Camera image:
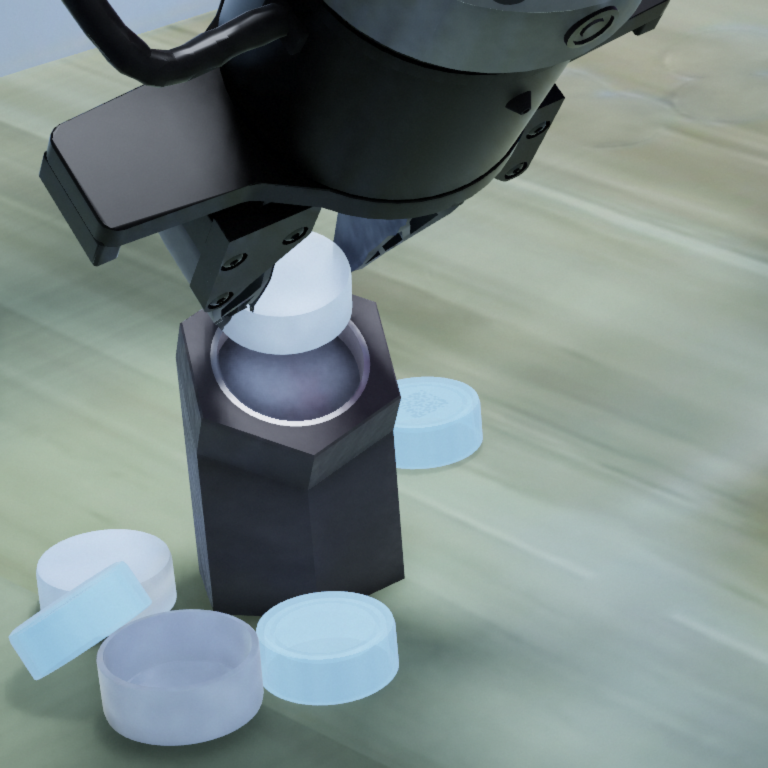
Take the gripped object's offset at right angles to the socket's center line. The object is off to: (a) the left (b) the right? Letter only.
a

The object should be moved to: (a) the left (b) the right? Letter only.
b

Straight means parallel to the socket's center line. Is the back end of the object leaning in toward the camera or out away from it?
away

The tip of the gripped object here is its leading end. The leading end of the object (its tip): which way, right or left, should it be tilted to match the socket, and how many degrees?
Left, 9°

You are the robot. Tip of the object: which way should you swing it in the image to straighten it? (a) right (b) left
b

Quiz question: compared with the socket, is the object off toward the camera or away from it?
Away from it
